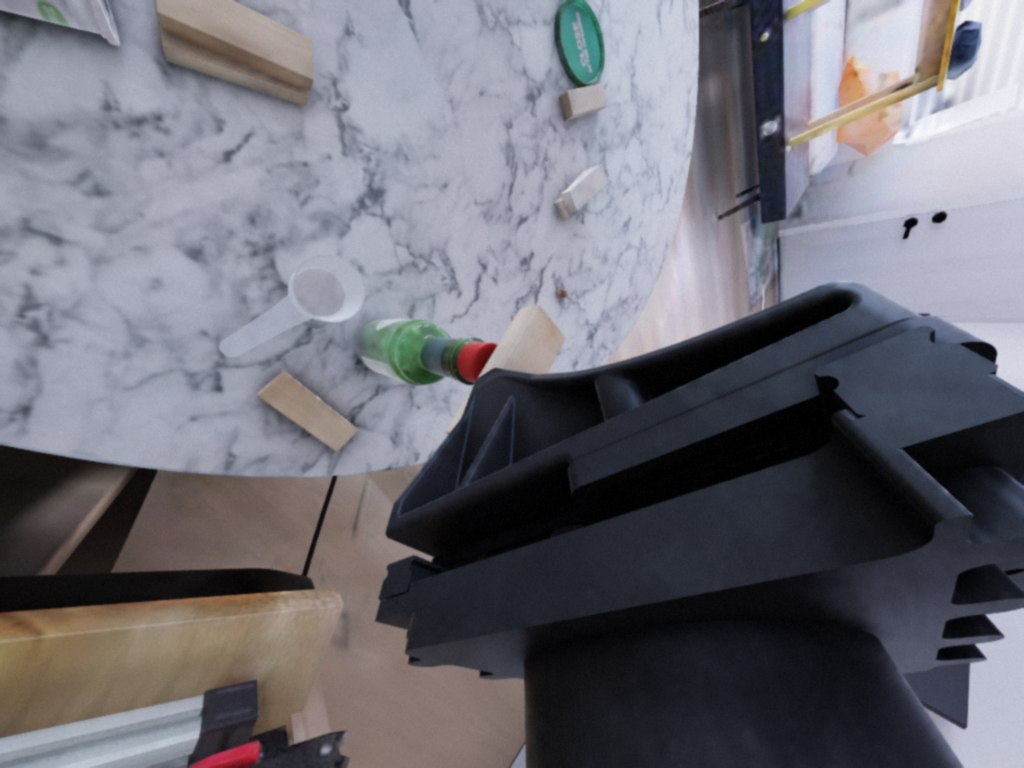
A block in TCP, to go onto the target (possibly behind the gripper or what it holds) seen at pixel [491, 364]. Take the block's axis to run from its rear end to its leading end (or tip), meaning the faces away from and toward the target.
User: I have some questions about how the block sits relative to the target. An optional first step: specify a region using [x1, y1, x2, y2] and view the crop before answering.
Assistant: [390, 290, 600, 500]
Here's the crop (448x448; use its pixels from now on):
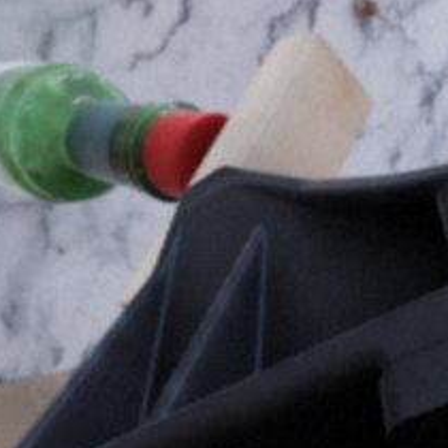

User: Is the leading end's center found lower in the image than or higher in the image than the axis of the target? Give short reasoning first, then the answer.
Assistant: Leading end at (238, 192), target at (215, 159)
Gap along the axis ≈ 11.9 mm
Pushed straight on, it lands at (209, 186)
Its miss has a component of 27.8 px toward the bottom of the picture
Scale that way ≈ 4.07 px/mm
Offset = 27.8 / 4.07 = 6.8 mm
Final answer: lower

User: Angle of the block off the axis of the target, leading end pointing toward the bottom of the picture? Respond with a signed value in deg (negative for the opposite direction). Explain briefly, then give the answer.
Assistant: Leading end at (238, 192)
10 mm back along its center line: (266, 191)
If it were straight, that would be at (265, 199)
The difference has a component of 7.4 px toward the top of the picture
At about 4.5 px/mm, that's 7.4 / 4.5 = 1.6 mm
Its rear end leans asin(1.6 / 10) = 9° that way, so its leading end points toward the bottom of the picture
Final answer: 9

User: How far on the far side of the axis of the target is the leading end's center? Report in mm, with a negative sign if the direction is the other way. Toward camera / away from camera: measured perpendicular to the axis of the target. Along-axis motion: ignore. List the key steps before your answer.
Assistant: Leading end at (238, 192), target at (215, 159)
Gap along the axis ≈ 11.9 mm
Pushed straight on, it lands at (209, 186)
Its miss has a component of 1.2 px nearer to the camera
Scale that way ≈ 3.31 px/mm
Offset = 1.2 / 3.31 = 0.4 mm
Final answer: -0.4
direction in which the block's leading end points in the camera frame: [-0.65, 0.02, 0.76]
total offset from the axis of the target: 6.8 mm
